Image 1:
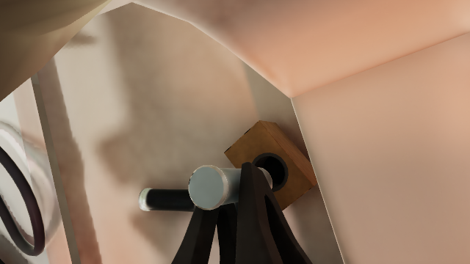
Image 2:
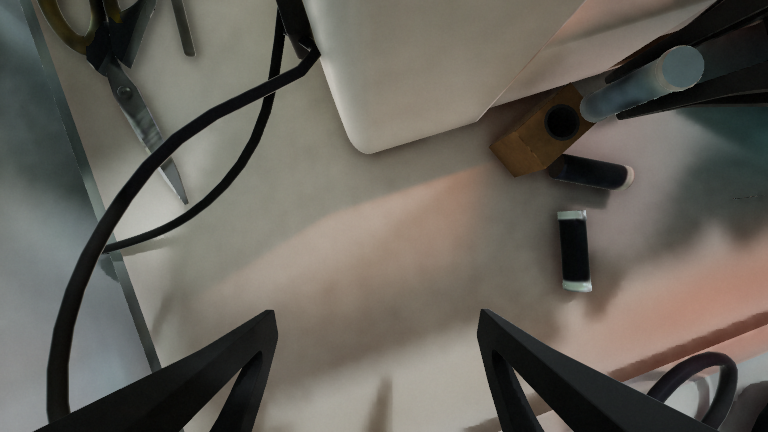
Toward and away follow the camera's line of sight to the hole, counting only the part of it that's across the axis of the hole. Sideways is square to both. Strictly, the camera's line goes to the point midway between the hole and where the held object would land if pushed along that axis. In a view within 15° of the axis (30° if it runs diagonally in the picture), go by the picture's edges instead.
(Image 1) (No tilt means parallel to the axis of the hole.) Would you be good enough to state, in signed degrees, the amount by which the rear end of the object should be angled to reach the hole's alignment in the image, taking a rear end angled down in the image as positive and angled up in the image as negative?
+7.5°
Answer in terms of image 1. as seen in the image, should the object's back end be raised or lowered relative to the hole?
it should be lowered.
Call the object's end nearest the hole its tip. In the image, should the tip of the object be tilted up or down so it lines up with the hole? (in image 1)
up
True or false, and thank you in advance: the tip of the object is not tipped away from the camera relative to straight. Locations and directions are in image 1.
True
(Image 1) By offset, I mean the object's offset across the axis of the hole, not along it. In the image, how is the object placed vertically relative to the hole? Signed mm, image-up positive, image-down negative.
-3 mm
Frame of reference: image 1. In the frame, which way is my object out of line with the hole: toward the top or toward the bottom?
bottom
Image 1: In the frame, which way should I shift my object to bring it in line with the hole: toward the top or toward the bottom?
top
